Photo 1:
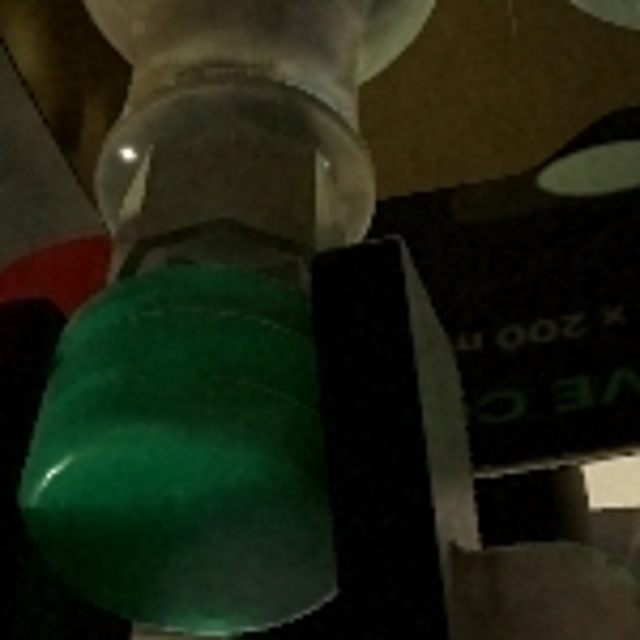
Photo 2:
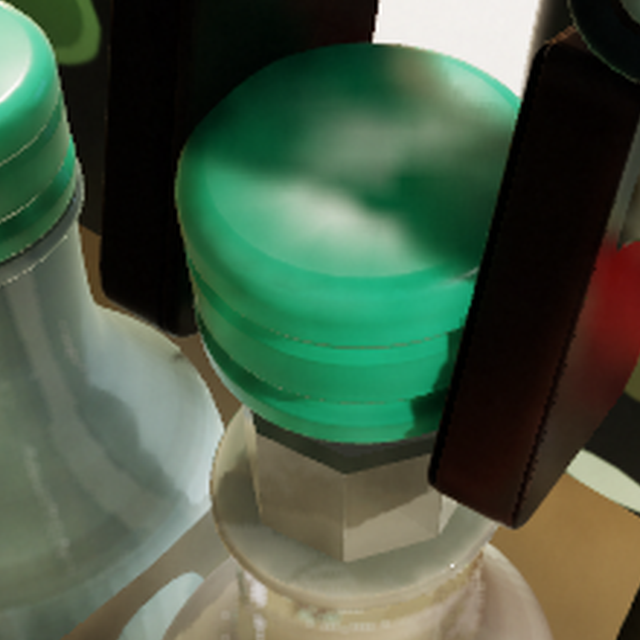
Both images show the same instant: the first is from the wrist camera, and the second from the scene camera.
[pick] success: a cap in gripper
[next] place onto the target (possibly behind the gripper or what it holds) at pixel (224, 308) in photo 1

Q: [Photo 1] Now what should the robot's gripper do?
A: Tilt the cap's rear end 3.6 degrees further from the camera, pivoting on its leading end. Then guide it straight on.

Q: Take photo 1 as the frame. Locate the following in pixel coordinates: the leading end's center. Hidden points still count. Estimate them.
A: (212, 383)

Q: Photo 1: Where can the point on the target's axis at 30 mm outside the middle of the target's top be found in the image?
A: (195, 609)

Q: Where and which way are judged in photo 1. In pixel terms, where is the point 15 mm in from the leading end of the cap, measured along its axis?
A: (192, 527)

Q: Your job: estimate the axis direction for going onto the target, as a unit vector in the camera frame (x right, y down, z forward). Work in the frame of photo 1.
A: [0.07, -0.53, 0.85]

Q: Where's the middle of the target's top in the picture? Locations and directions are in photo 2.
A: (369, 365)

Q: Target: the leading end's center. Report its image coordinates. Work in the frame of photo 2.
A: (376, 300)

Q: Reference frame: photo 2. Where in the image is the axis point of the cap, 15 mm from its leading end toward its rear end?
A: (373, 170)

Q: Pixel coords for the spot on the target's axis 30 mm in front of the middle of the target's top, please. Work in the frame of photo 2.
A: (378, 88)

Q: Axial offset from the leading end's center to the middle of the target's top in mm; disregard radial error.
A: 8.5 mm

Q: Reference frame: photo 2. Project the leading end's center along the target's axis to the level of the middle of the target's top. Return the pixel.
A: (374, 367)

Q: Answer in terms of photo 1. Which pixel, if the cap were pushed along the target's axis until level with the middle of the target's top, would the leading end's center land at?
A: (219, 309)

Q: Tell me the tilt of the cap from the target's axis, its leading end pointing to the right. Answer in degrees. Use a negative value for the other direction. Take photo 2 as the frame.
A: 2.2
